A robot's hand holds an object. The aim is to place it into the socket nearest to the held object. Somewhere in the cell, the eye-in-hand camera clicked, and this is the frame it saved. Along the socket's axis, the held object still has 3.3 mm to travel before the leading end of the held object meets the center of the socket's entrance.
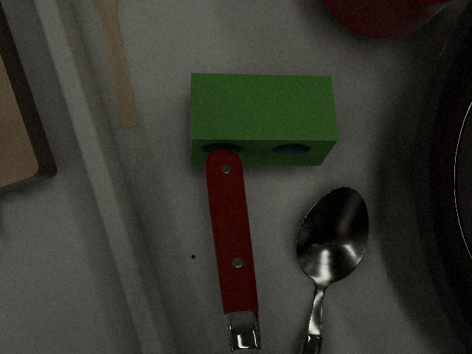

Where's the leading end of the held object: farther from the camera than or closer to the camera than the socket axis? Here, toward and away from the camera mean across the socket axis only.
Closer
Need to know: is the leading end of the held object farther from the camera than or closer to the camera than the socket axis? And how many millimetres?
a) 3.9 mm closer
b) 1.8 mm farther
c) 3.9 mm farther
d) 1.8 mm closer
a
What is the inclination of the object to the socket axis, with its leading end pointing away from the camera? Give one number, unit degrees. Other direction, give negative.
19
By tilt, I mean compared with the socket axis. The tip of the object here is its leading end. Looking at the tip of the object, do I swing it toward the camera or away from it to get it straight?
Toward
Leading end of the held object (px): (221, 151)
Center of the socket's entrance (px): (221, 148)
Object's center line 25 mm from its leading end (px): (226, 190)
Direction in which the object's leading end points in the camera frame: [-0.11, -0.77, 0.63]
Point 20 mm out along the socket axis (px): (222, 184)
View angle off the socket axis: 66 degrees
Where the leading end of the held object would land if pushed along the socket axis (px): (221, 145)
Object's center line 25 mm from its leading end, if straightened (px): (222, 198)
